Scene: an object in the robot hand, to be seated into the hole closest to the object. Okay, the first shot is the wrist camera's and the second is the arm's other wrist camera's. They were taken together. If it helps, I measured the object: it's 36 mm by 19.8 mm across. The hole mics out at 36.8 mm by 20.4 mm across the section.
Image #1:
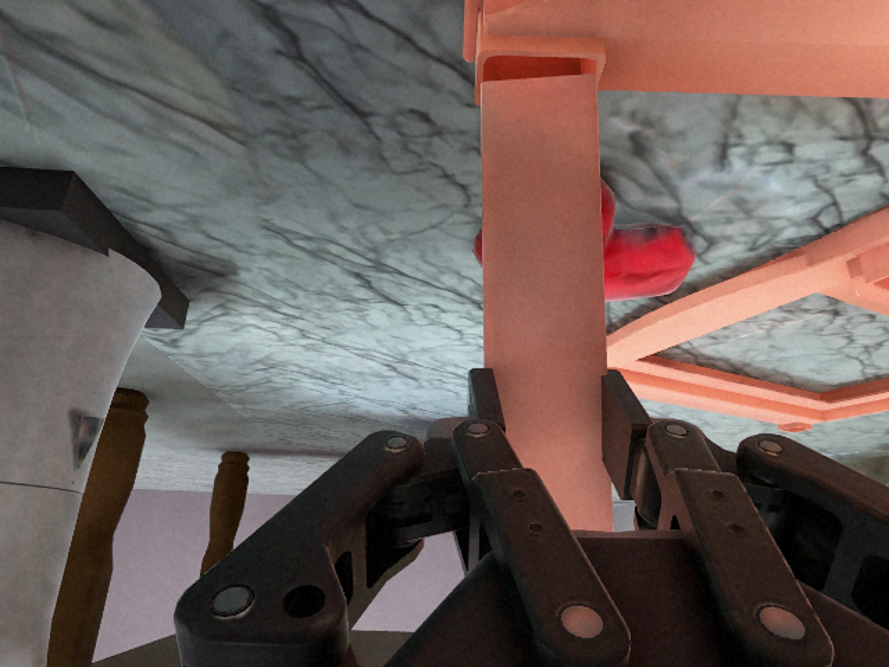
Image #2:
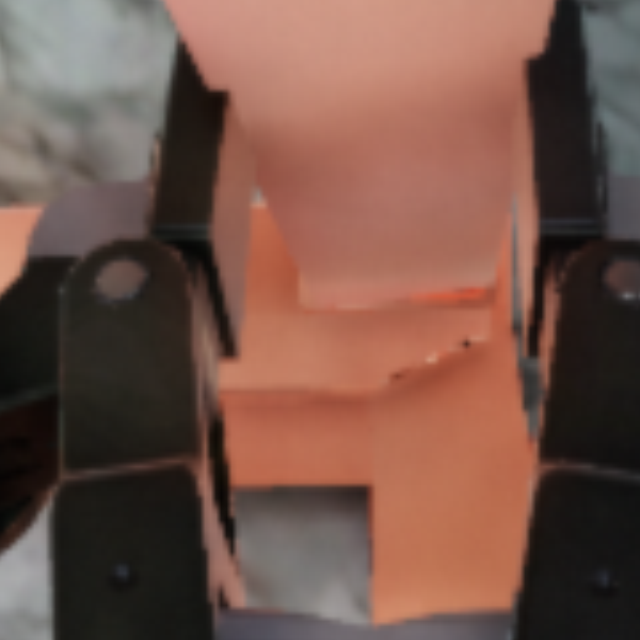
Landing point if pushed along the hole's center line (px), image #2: (399, 248)
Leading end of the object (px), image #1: (536, 94)
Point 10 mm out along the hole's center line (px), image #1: (538, 105)
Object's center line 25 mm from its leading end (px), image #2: (395, 215)
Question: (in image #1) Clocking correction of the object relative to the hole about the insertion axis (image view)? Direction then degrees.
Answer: CW 7 deg
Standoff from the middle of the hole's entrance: 0.53 cm
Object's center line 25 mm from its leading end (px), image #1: (538, 167)
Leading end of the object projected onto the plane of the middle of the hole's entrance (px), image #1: (536, 82)
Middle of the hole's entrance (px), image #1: (537, 81)
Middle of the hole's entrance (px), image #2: (398, 250)
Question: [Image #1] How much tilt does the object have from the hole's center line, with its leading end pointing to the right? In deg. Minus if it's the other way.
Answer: 1
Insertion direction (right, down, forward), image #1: [0.03, -0.93, 0.36]
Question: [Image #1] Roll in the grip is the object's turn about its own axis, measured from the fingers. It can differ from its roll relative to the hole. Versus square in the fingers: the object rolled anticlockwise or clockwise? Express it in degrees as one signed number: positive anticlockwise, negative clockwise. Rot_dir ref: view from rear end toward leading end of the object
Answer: 8
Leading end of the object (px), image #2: (399, 248)
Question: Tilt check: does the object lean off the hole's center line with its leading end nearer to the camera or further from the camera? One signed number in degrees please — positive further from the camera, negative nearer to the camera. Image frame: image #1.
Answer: -15
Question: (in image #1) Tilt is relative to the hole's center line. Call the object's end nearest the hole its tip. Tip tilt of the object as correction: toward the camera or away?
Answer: As correction, the tip should be tilted 15° away from the camera.
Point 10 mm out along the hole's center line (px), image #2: (398, 251)
